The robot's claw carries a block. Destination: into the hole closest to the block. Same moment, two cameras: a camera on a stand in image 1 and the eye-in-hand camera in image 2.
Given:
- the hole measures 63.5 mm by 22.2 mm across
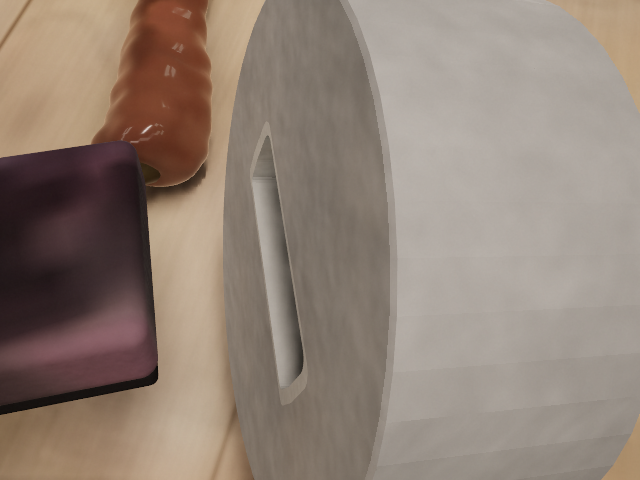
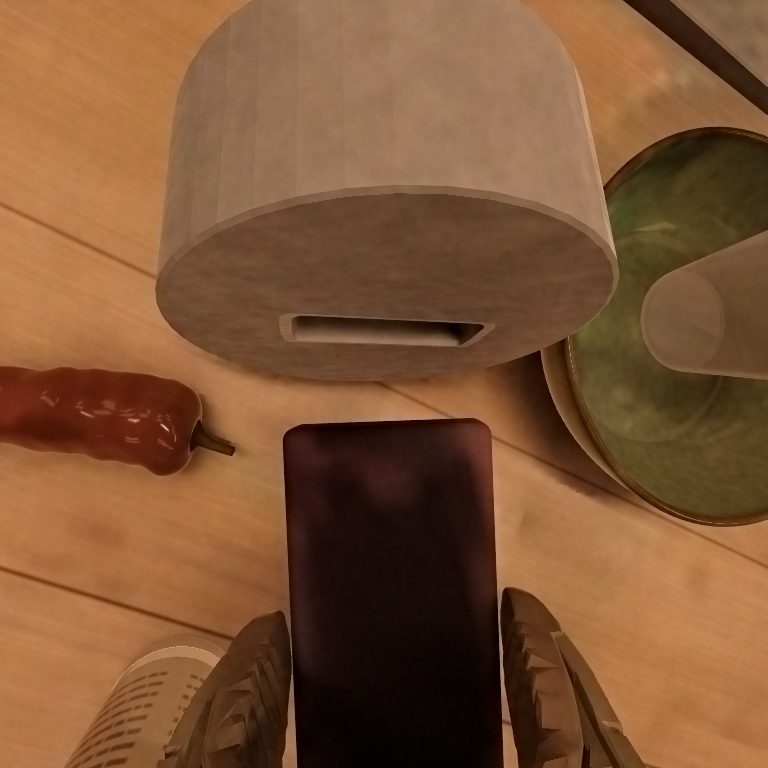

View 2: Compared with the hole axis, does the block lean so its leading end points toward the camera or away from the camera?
Toward
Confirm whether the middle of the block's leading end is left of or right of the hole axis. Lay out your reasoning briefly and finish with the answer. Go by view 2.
Leading end at [386, 421], hole at [387, 332]
Gap along the axis ≈ 30.7 mm
Pushed straight in, it lands at [382, 331]
Its miss has a component of 4.9 px left
Scale that way ≈ 2.96 px/mm
Offset = 4.9 / 2.96 = 1.7 mm
=> Left
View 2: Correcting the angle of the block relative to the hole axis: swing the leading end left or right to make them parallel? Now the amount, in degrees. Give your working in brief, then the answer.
Leading end at [386, 421]
50 mm back along its center line: [392, 577]
If it were straight, that would be at [393, 594]
The difference has a component of 0.6 px left
At about 3.29 px/mm, that's 0.6 / 3.29 = 0.2 mm
Its rear end leans asin(0.2 / 50) = 0° that way
=> 0 degrees
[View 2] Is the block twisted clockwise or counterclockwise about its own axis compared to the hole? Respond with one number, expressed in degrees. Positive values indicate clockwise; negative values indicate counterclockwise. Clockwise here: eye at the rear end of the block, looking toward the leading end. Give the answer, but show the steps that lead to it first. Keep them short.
Across its leading end, its midline runs from [291, 425] to [482, 418]
Matched to the hole, that would run from [287, 428] to [474, 416]
So it's rolled about 15° counterclockwise
=> -15
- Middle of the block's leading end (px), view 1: [148, 251]
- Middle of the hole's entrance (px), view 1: [274, 258]
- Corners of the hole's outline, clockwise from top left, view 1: [268, 128], [305, 367], [281, 395], [251, 176]
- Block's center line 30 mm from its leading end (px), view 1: [15, 273]
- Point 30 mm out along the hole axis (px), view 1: [151, 260]
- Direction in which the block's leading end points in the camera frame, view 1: [0.98, -0.17, 0.14]
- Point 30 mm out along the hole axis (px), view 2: [391, 420]
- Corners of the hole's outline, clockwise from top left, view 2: [291, 315], [488, 324], [461, 346], [292, 340]
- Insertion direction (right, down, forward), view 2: [-0.04, -0.97, 0.24]
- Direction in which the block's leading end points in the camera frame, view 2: [-0.04, -1.00, -0.01]
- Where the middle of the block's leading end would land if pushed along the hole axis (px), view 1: [274, 249]
